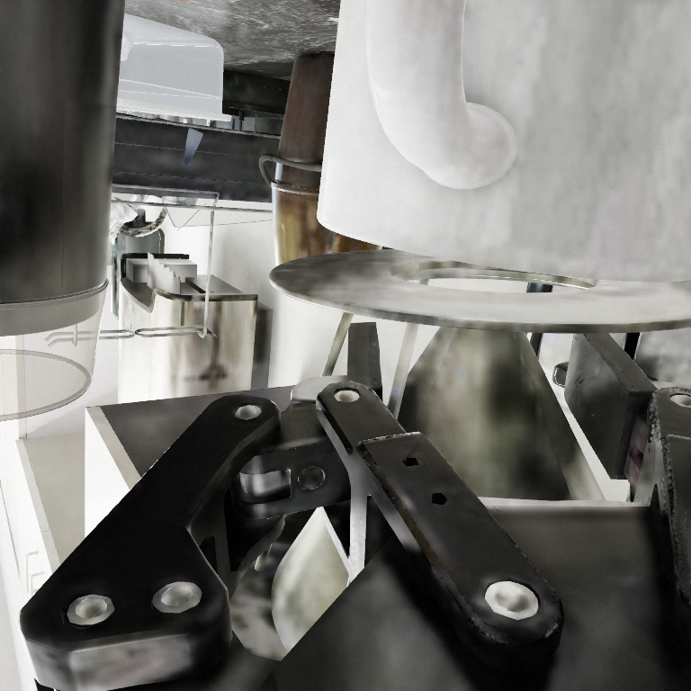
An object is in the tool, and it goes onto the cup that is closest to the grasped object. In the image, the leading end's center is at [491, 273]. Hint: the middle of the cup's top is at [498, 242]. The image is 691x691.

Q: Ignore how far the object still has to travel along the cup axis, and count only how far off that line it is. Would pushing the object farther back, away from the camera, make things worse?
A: Yes

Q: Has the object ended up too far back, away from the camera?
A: Yes

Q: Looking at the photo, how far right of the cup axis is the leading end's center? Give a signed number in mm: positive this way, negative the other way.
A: -0.3

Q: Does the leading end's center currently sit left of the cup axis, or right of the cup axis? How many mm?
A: left, 0.3 mm

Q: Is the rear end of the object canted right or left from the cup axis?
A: right

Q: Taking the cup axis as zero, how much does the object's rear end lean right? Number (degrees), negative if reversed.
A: 6

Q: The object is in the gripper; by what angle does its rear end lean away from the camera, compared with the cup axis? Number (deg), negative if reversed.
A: 0
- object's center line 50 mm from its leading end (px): [476, 474]
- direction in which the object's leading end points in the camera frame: [0.02, -0.97, -0.26]
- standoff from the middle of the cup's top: 8.0 mm
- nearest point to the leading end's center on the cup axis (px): [491, 278]
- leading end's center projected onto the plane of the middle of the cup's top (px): [497, 238]
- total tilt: 6°
